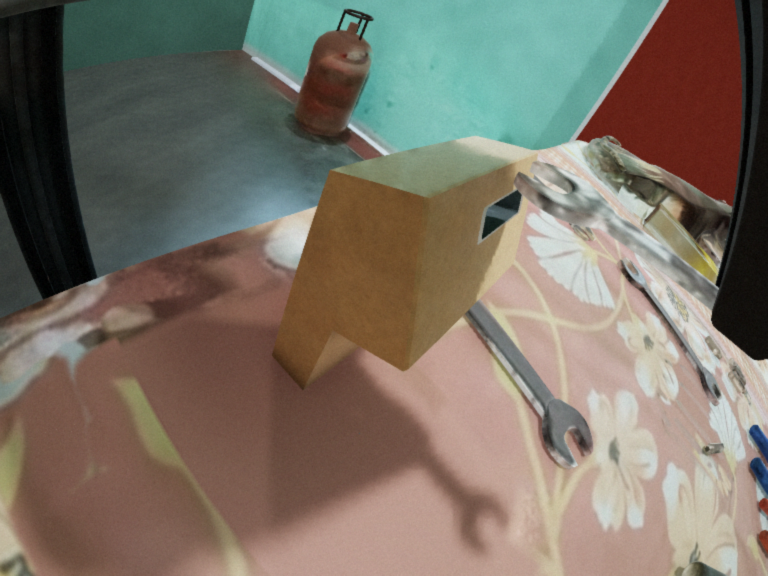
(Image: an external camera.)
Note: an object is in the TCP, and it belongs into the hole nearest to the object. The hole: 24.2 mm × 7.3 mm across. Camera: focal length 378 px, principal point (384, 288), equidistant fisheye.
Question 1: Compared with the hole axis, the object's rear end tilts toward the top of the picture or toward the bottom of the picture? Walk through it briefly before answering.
Leading end at (524, 170)
30 mm back along its center line: (646, 246)
If it were straight, that would be at (658, 217)
The difference has a component of 31.4 px toward the bottom of the picture
At about 5.03 px/mm, that's 31.4 / 5.03 = 6.2 mm
Its rear end leans asin(6.2 / 30) = 12° that way, so its leading end points toward the top of the picture
So: Down

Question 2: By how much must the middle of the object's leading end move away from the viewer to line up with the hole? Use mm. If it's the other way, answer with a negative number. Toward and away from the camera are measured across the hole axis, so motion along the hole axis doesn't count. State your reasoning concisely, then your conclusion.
Leading end at (524, 170), hole at (504, 210)
Gap along the axis ≈ 3.5 mm
Pushed straight in, it lands at (508, 165)
Its miss has a component of 8.0 px toward the viewer
Scale that way ≈ 1.29 px/mm
Offset = 8.0 / 1.29 = 6.2 mm
So: 6.2

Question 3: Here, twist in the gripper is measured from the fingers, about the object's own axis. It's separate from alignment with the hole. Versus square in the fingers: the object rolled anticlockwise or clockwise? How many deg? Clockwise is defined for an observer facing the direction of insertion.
6° clockwise

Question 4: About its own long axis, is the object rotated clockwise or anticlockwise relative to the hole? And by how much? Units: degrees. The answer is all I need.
7° anticlockwise
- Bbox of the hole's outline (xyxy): [481, 186, 523, 240]
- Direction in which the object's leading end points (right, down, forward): [-0.72, -0.56, 0.41]
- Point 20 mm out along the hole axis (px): (585, 239)
